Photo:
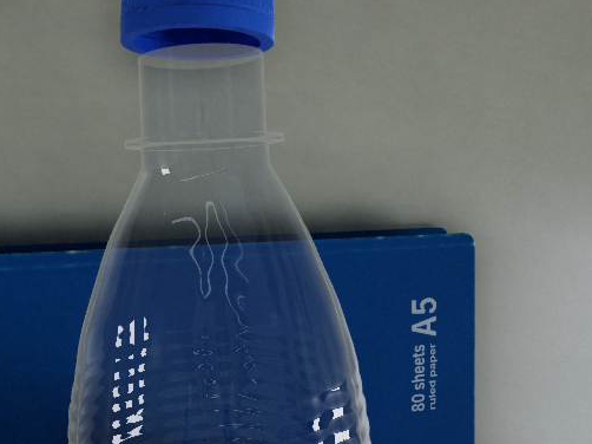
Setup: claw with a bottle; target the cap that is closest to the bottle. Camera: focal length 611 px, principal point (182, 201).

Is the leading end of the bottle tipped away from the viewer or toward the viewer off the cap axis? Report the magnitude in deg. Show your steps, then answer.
If it were straight, the bottle would be seen about 78° from end-on
It's seen about 79° from end-on
Its rear end leans 79 - 78 = 1° away from the viewer, so its leading end points toward the viewer
Answer: toward, 1 degree

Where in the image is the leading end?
(200, 57)

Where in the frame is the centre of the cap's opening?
(196, 44)

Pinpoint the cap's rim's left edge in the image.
(133, 43)

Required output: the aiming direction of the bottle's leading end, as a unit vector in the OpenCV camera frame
[-0.05, -1.00, -0.03]

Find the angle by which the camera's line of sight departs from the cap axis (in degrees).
77 degrees

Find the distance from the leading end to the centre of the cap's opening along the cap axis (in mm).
3.2 mm

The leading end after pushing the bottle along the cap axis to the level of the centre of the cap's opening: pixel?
(200, 41)

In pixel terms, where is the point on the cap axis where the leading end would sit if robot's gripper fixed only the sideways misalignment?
(196, 60)

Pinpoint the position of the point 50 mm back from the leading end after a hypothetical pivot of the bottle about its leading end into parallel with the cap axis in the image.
(196, 304)

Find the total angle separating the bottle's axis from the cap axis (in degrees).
4 degrees
